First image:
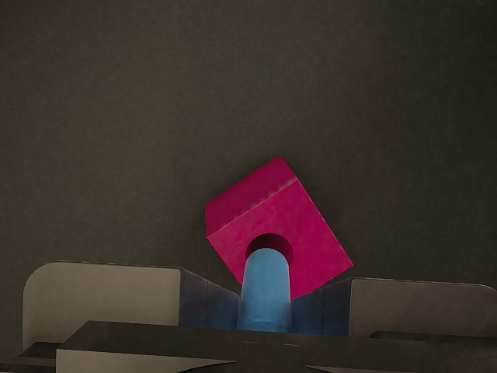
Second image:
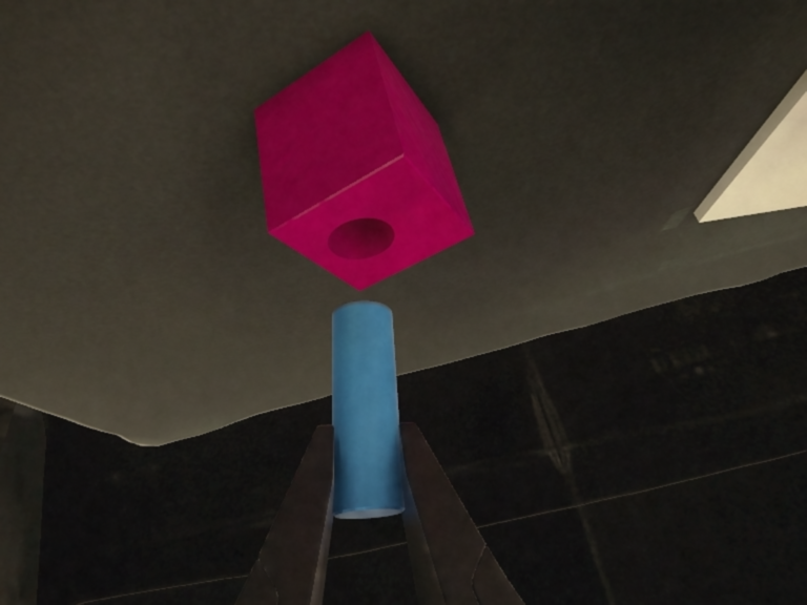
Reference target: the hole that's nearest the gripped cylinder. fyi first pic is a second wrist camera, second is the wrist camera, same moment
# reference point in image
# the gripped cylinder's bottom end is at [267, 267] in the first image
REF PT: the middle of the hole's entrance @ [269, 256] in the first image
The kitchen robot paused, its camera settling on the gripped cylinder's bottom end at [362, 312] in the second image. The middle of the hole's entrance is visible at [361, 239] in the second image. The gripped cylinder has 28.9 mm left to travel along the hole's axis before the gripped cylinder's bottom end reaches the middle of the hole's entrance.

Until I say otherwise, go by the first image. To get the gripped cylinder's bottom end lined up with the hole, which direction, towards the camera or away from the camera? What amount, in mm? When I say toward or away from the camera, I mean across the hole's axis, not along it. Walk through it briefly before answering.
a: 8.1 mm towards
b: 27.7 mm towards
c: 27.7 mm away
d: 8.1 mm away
The first image: leading end at [267, 267], hole at [269, 256]
The second image: leading end at [362, 312], hole at [361, 239]
Let g be the gap along the axis, d the offset away from the first image's camera, and s the offset to the right in the first image
s ≈ -2.4 mm
In the first image it looks 3.8 mm out along the axis: 0.39 g + 0.92 d + 0.01 s = 3.8
In the second image it looks 19.0 mm out along the axis: 0.81 g + 0.57 d - 0.11 s = 19.0
Solving: g = 28.8 mm, d = -8.1 mm
So: d
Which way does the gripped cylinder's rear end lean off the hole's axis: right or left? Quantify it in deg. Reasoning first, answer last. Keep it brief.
Leading end at [267, 267]
30 mm back along its center line: [265, 308]
If it were straight, that would be at [278, 305]
The difference has a component of 13.4 px left
At about 3.18 px/mm, that's 13.4 / 3.18 = 4.2 mm
Its rear end leans asin(4.2 / 30) = 8° that way, so its leading end points right
So: Left, 8 degrees
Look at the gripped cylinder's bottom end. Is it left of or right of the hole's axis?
Left
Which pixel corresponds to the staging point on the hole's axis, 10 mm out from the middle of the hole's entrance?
[272, 265]
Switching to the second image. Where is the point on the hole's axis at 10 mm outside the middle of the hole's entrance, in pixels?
[367, 266]
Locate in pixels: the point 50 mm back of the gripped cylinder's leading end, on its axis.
[369, 510]
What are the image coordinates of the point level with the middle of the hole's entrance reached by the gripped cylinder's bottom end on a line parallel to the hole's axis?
[345, 227]
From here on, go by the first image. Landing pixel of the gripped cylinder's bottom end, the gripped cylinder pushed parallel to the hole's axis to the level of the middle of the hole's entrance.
[258, 240]
